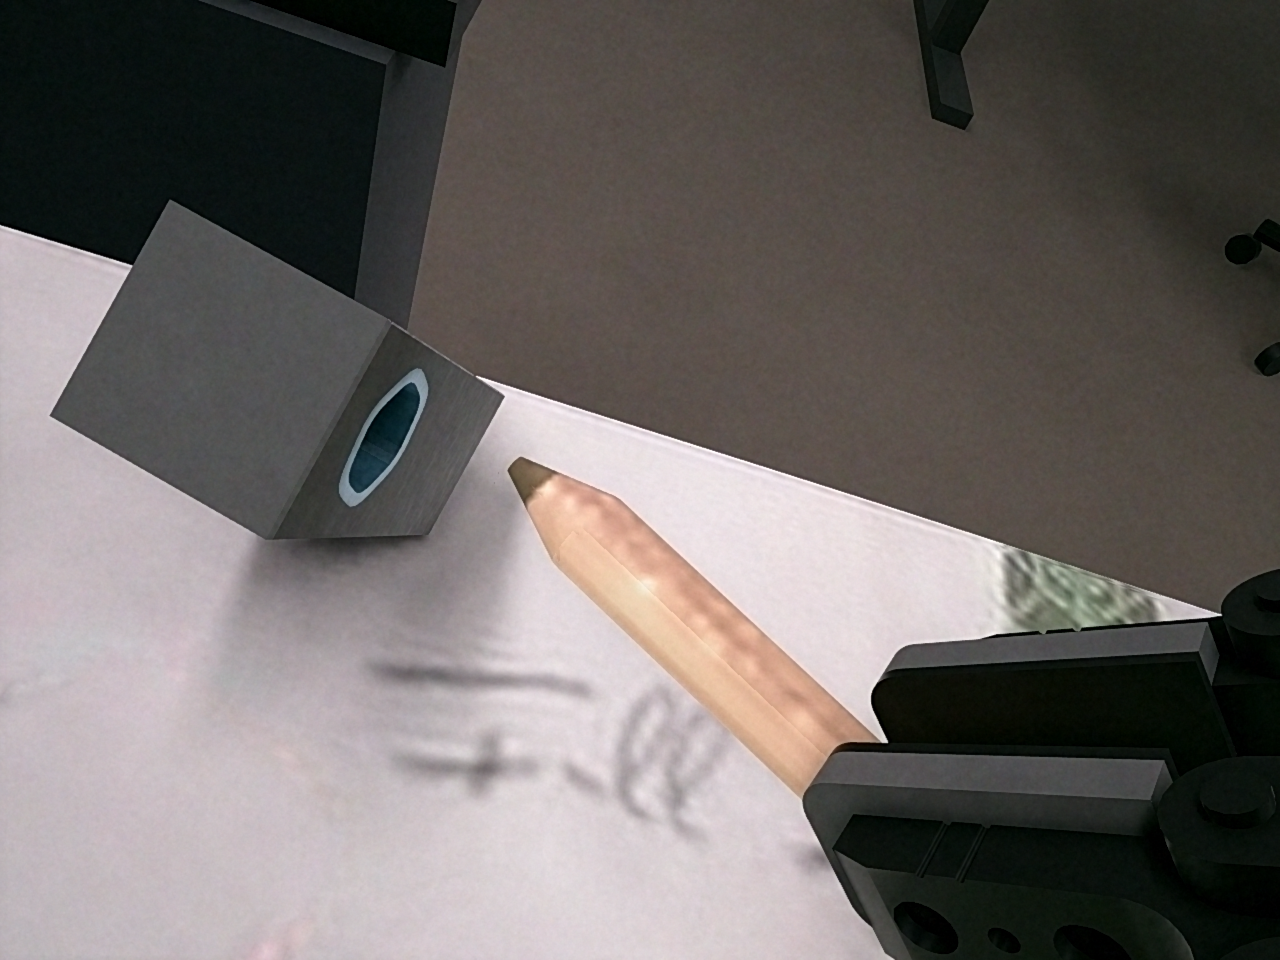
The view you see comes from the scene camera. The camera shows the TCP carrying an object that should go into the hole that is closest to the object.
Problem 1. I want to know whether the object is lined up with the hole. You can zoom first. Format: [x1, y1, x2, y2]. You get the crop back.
[80, 50, 820, 790]
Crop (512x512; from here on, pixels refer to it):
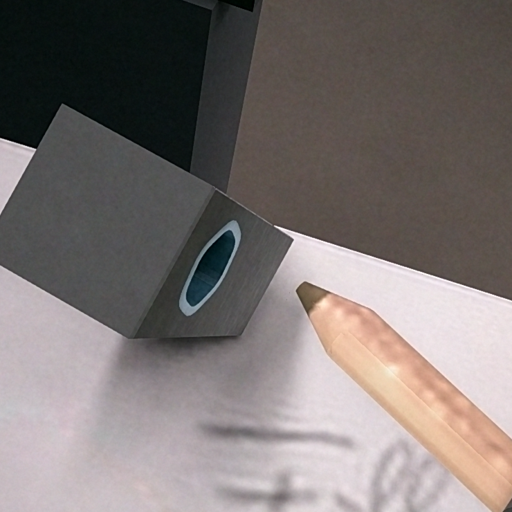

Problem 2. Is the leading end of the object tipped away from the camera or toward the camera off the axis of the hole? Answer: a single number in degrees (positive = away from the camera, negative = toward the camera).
3

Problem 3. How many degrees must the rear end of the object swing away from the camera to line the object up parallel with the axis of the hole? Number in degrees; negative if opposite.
3

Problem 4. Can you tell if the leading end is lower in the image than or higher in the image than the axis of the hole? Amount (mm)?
5.3 mm higher

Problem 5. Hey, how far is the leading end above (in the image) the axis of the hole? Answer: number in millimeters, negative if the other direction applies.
5.3

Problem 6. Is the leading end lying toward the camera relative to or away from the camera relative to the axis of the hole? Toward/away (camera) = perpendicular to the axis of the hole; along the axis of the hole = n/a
toward

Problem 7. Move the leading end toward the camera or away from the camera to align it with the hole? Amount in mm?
10.2 mm away

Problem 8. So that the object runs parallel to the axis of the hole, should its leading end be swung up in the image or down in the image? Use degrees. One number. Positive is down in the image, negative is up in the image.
14

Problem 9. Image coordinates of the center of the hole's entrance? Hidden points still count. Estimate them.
[211, 268]

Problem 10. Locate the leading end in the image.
[300, 286]

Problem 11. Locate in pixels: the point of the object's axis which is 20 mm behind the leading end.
[379, 360]

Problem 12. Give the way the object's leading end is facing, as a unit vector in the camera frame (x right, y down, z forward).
[-0.73, -0.67, 0.14]

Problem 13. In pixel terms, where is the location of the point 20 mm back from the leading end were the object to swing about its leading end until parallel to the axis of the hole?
[395, 339]

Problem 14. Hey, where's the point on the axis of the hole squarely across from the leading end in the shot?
[295, 315]

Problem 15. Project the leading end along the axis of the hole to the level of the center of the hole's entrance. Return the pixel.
[210, 236]

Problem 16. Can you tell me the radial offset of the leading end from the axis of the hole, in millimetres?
11.5
